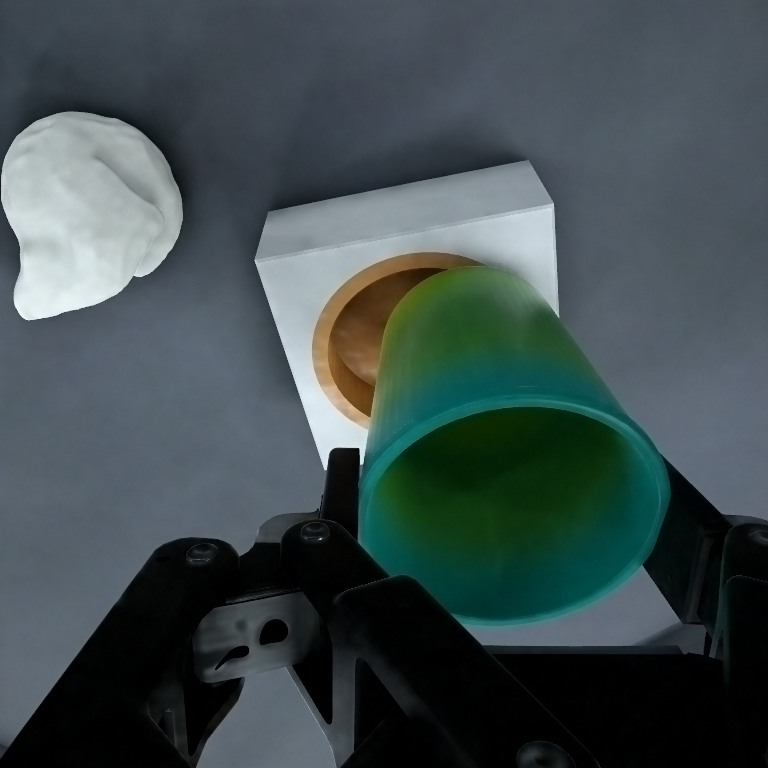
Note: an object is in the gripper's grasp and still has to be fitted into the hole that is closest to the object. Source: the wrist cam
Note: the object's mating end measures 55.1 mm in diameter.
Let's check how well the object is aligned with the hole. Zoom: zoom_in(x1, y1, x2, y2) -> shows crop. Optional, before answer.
zoom_in(200, 130, 650, 580)
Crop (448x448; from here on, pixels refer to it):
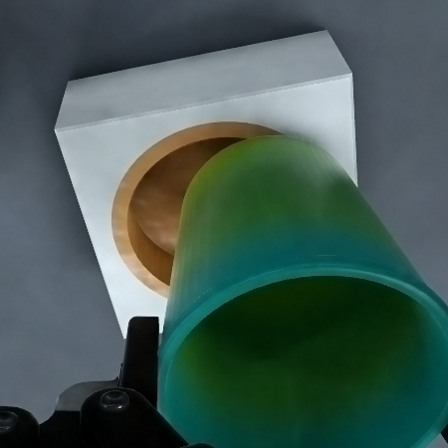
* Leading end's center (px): (267, 212)
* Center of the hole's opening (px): (223, 224)
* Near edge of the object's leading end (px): (255, 134)
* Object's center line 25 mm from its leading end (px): (277, 258)
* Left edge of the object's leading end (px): (183, 226)
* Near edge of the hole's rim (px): (206, 139)
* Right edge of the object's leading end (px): (352, 196)
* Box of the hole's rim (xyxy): [127, 137, 319, 297]
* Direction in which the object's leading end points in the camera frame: [-0.01, -0.55, 0.83]
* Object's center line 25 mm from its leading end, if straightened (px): (278, 261)
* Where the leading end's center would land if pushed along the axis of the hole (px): (266, 207)
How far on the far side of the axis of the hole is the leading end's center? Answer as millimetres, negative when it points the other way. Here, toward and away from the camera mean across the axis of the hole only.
-3.4
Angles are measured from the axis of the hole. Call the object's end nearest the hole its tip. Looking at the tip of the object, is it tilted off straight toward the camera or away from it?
Away
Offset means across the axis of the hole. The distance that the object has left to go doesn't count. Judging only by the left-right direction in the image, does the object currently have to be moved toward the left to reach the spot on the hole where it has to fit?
Yes
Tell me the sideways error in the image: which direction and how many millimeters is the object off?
Right, 13.9 mm
